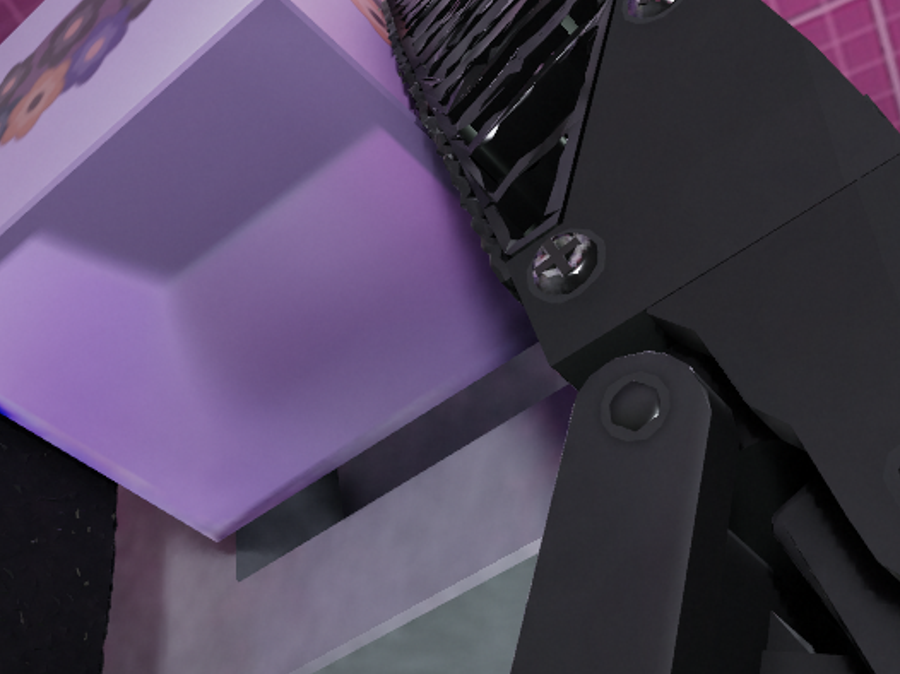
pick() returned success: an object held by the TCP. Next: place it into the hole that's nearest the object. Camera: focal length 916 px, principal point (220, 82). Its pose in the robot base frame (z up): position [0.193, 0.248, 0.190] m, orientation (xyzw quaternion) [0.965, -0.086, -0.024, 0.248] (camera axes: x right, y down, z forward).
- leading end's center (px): (357, 270)
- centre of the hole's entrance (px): (388, 291)
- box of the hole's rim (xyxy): [232, 60, 665, 583]
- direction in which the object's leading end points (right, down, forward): [0.70, 0.59, 0.40]
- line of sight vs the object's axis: 53 degrees
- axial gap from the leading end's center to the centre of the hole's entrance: 7 mm
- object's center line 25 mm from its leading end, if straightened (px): (251, 181)
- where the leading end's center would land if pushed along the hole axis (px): (384, 294)
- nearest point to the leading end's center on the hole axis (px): (360, 268)
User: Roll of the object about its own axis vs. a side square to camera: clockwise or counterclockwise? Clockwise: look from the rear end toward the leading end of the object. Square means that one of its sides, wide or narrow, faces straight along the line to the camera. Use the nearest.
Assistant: clockwise
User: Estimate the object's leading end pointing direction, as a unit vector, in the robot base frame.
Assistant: [0.56, -0.82, -0.06]
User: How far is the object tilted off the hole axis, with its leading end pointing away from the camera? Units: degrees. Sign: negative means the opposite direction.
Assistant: 3
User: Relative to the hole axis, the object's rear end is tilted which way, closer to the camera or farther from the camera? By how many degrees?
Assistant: 3 degrees closer
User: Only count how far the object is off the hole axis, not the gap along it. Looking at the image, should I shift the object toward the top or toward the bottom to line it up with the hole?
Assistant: Shift it toward the top of the image.
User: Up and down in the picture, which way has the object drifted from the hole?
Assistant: Down
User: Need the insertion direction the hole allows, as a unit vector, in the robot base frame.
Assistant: [0.57, -0.82, 0.00]
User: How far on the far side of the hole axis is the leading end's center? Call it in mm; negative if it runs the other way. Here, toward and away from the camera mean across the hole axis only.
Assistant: 0
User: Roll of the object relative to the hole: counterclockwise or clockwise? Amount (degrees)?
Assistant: 1 degree counterclockwise
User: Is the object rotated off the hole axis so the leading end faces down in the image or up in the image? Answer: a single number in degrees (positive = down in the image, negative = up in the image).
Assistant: -1
